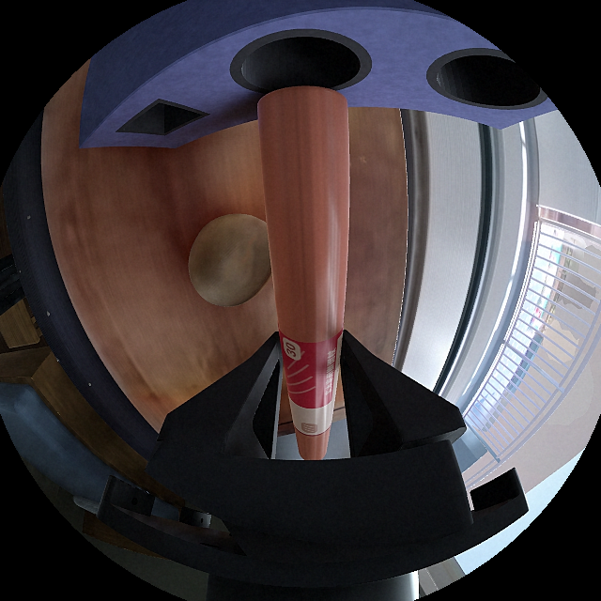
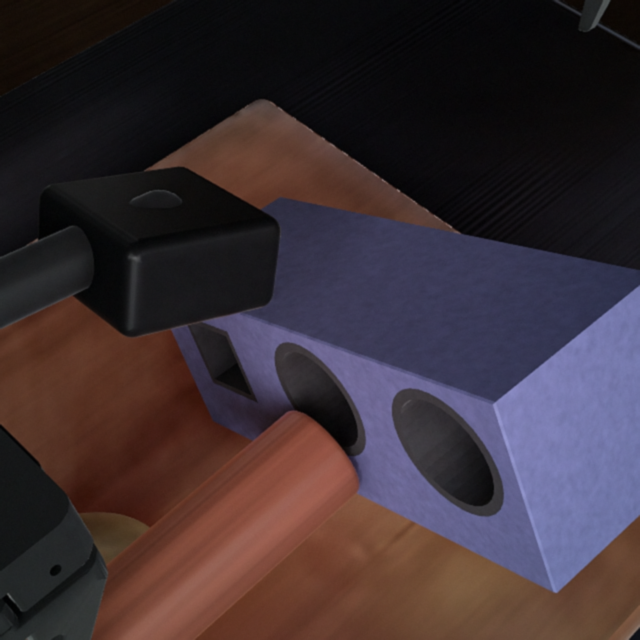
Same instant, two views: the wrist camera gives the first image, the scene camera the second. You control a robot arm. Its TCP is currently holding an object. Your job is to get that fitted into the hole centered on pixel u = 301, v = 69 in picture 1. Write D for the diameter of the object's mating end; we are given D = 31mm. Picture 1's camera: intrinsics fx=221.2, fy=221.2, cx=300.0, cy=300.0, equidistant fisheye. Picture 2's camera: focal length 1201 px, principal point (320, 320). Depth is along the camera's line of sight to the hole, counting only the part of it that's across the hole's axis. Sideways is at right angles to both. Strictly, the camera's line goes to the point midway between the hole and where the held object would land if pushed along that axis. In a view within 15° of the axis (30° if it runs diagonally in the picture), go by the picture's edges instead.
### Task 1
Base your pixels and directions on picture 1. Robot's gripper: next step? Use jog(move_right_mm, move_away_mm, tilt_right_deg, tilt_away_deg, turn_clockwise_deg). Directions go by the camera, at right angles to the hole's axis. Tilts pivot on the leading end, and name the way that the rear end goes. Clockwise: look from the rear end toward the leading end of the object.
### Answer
jog(0.4, -19.1, 1, -6, 0)
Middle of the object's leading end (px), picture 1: (302, 99)
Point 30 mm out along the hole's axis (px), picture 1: (307, 162)
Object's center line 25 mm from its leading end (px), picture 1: (305, 162)
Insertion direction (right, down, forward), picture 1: [-0.06, -0.89, -0.45]
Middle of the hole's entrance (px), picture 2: (318, 399)
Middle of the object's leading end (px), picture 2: (325, 449)
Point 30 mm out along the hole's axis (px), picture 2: (237, 460)
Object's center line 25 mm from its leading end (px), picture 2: (261, 505)
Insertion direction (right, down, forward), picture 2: [0.74, -0.52, 0.43]
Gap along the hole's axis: 2 mm
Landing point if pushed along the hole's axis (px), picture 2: (329, 446)
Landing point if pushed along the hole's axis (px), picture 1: (301, 95)
